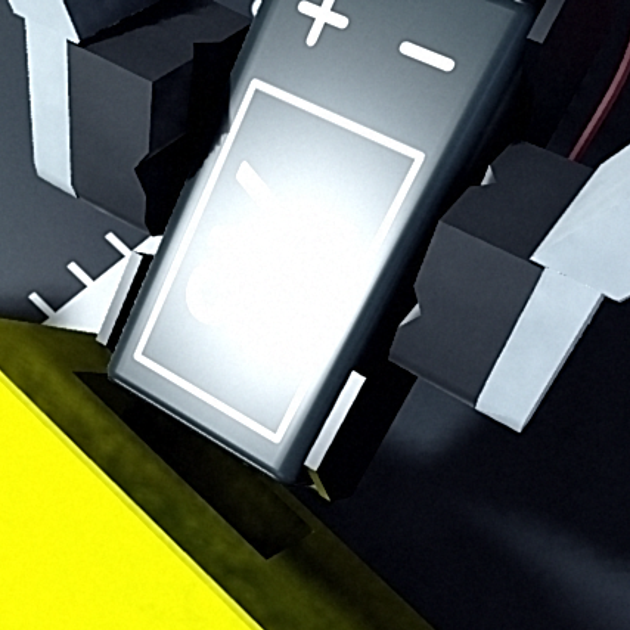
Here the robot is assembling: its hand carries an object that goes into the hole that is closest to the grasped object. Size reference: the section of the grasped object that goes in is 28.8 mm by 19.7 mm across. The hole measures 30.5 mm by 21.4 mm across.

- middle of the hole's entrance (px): (202, 457)
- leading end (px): (223, 440)
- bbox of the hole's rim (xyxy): [71, 371, 315, 560]
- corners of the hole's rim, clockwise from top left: (71, 371), (152, 376), (315, 531), (266, 560)
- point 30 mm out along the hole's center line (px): (370, 250)
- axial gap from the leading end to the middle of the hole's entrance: 4.1 mm
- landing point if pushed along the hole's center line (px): (201, 466)
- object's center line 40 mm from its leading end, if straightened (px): (473, 135)

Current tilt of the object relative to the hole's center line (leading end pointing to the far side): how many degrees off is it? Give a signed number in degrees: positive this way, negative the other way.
-3

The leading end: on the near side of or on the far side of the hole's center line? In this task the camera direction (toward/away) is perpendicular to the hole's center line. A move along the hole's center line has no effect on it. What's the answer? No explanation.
near side

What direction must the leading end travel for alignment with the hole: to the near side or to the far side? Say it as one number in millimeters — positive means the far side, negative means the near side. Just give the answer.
3.2

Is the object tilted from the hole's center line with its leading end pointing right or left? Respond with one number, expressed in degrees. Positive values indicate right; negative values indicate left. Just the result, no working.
13

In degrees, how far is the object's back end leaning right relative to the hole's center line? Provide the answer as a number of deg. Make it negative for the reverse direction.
-13

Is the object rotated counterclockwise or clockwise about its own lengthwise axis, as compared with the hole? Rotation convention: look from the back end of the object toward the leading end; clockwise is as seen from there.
clockwise
